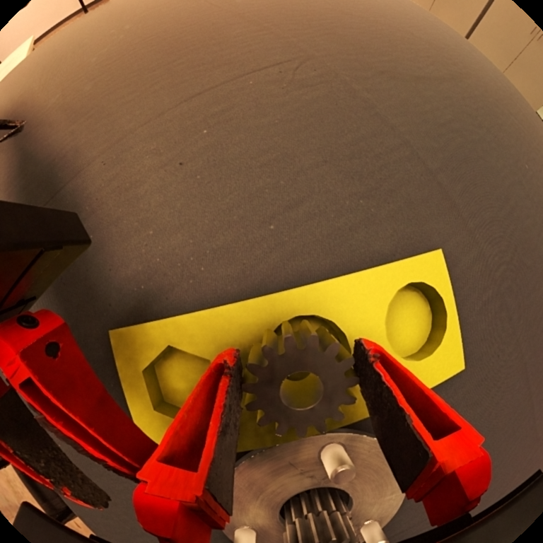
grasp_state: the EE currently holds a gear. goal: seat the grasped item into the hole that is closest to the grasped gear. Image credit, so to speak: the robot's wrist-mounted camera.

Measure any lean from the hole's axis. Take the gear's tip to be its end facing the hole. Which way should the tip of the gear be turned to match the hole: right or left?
Left
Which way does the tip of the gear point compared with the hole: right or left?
Right
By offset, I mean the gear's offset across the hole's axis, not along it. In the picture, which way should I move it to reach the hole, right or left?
right
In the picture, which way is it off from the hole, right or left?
left
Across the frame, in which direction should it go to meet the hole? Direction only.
right
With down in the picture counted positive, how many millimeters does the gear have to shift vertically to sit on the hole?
-1.1 mm
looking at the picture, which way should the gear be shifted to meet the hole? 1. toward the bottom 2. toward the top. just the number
2
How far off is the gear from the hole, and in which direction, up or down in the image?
1.1 mm down
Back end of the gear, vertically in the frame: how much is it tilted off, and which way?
8.5°, down
